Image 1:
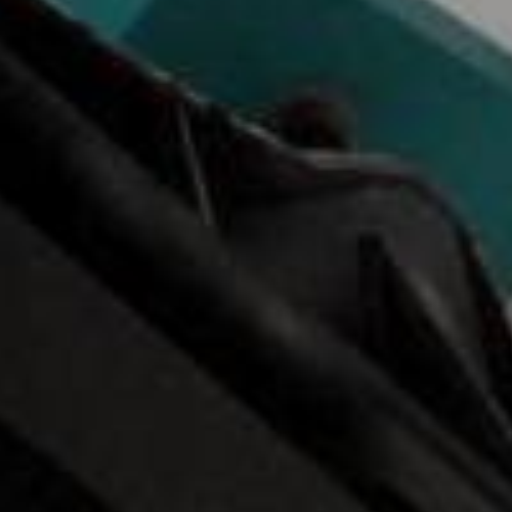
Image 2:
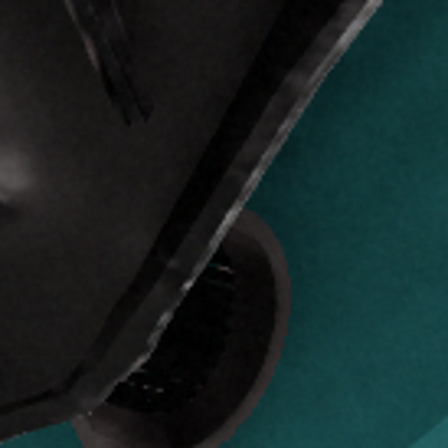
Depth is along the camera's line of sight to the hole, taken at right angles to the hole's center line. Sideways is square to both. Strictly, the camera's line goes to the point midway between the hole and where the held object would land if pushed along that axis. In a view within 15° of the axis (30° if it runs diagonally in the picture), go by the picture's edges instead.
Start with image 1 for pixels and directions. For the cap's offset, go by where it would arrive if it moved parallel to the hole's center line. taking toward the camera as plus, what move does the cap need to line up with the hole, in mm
-1.9 mm
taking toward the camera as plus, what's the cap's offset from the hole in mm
+1.9 mm
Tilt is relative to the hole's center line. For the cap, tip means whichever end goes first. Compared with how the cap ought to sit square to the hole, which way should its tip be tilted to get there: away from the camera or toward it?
Away from the camera
